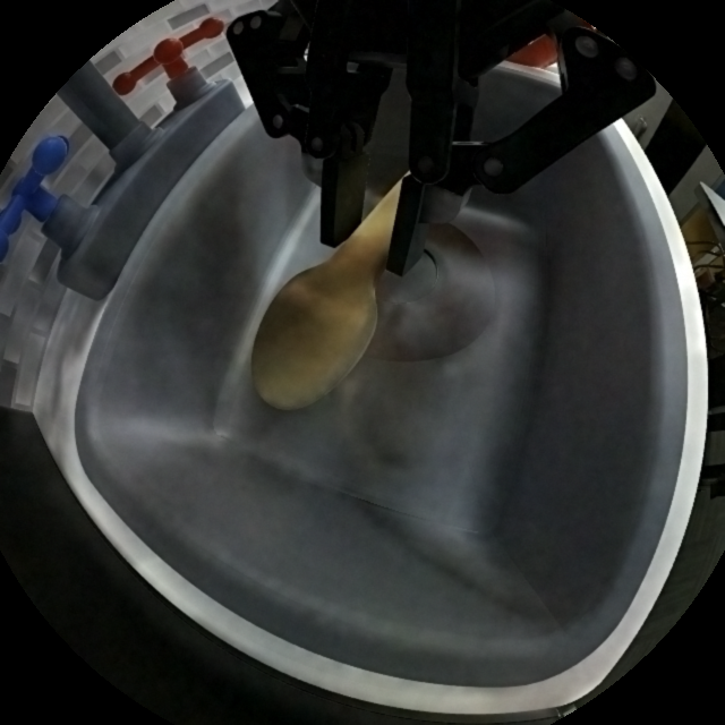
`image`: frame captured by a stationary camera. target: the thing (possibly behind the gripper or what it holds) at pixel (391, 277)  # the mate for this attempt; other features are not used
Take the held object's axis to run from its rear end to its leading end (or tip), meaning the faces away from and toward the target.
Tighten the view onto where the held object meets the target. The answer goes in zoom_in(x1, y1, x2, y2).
zoom_in(150, 90, 570, 510)
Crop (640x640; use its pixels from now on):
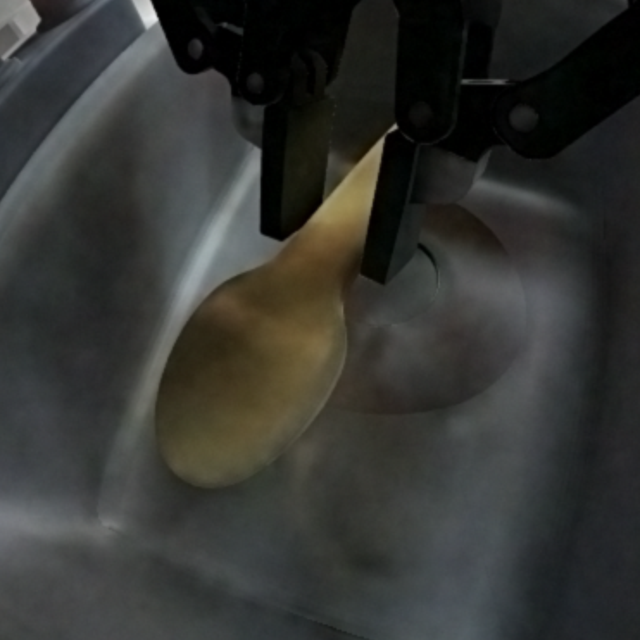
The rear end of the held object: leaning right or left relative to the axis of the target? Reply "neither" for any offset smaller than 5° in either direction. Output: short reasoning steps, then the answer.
Leading end at (357, 237)
10 mm back along its center line: (355, 214)
If it were straight, that would be at (354, 214)
The difference has a component of 1.0 px right
At about 3.8 px/mm, that's 1.0 / 3.8 = 0.3 mm
Its rear end leans asin(0.3 / 10) = 2° that way, so its leading end points left
Answer: neither
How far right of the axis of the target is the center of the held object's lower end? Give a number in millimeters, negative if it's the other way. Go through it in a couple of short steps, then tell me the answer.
Leading end at (357, 237), target at (367, 285)
Gap along the axis ≈ 20.4 mm
Pushed straight on, it lands at (363, 275)
Its miss has a component of 2.6 px left
Scale that way ≈ 3.11 px/mm
Offset = 2.6 / 3.11 = 0.8 mm
Answer: -0.8
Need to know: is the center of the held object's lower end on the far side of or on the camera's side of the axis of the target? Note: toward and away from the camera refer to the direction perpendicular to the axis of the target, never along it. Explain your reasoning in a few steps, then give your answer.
Leading end at (357, 237), target at (367, 285)
Gap along the axis ≈ 20.4 mm
Pushed straight on, it lands at (363, 275)
Its miss has a component of 11.3 px away from the camera
Scale that way ≈ 2.6 px/mm
Offset = 11.3 / 2.6 = 4.3 mm
Answer: Far side
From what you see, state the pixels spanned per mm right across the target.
3.1
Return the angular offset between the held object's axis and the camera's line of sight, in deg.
38
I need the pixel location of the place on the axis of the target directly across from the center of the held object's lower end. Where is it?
(362, 248)
